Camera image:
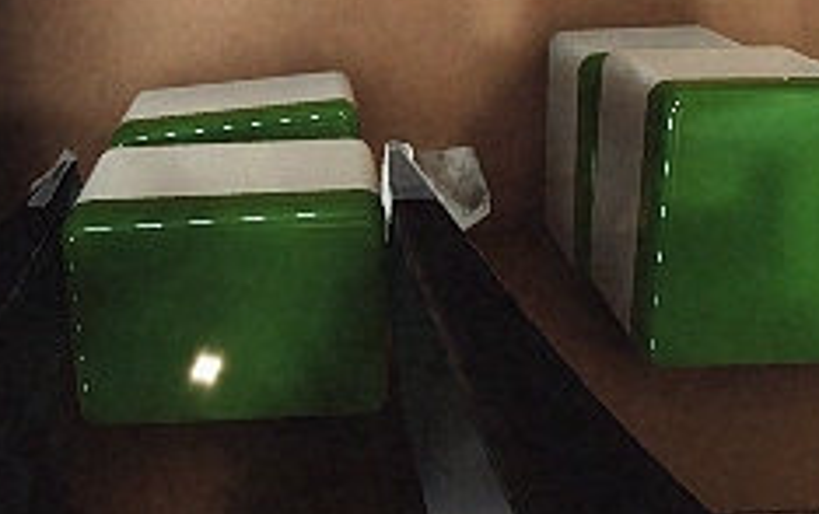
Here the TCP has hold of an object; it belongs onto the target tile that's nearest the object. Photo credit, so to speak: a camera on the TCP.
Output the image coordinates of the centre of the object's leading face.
[240, 227]
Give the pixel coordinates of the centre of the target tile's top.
[242, 210]
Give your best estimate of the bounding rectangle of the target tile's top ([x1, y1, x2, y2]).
[106, 110, 373, 305]
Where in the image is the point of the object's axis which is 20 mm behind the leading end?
[229, 316]
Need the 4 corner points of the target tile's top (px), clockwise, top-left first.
[106, 135], [358, 110], [373, 281], [131, 305]
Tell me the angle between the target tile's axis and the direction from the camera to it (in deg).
31 degrees
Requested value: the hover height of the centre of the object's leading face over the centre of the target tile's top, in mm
5.7 mm
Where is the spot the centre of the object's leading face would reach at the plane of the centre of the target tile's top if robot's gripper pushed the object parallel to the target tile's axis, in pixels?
[243, 209]
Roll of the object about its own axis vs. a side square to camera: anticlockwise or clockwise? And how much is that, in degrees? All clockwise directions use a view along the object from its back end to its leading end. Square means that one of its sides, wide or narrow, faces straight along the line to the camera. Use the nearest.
Anticlockwise, 9 degrees
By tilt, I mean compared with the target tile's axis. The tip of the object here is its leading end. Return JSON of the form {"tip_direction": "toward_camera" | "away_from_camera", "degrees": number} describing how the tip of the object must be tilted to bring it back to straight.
{"tip_direction": "away_from_camera", "degrees": 3}
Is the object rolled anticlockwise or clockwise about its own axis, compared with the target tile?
Clockwise
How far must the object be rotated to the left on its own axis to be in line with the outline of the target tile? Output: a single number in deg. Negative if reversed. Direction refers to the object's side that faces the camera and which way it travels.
3
